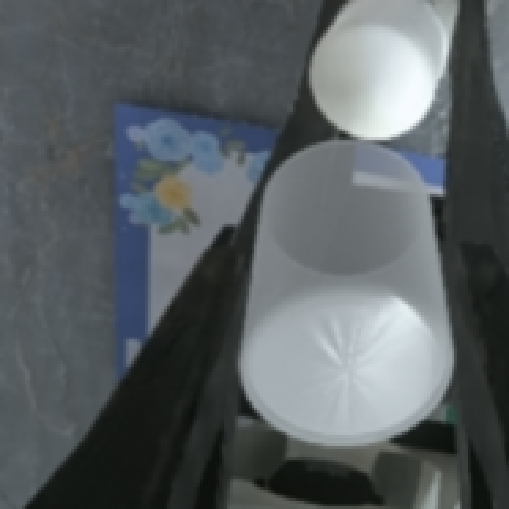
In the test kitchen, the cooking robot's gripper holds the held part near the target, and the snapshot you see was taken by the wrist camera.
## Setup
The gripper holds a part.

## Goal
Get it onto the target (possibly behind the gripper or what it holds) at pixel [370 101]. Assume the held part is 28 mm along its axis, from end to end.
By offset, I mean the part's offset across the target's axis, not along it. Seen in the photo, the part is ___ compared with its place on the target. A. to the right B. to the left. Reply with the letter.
A
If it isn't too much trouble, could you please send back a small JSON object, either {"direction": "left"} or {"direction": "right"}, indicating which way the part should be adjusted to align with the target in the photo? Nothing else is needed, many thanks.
{"direction": "left"}
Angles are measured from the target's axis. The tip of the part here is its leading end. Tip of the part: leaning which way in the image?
Left
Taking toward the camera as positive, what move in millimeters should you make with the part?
5 mm
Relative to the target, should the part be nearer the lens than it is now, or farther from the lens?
Nearer
